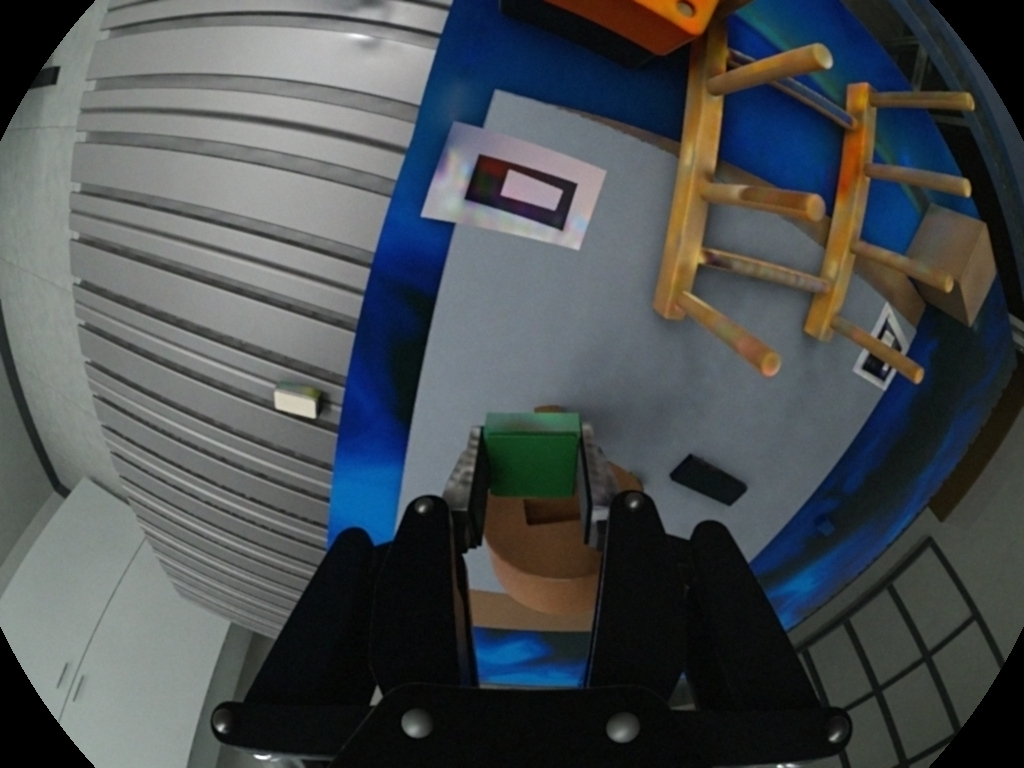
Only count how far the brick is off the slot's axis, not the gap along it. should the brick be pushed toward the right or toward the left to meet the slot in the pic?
toward the right

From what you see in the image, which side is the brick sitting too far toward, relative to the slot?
The left

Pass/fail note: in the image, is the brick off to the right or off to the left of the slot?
Off to the left

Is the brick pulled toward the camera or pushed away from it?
pulled

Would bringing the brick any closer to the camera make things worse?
Yes

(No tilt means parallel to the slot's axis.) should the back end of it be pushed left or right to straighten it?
left

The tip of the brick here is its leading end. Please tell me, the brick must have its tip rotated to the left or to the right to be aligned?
To the right.

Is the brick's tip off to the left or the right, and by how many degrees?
The left, 4.4°

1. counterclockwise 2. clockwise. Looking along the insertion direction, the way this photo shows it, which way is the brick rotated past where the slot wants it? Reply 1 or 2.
2

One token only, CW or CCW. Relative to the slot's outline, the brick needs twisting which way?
CCW
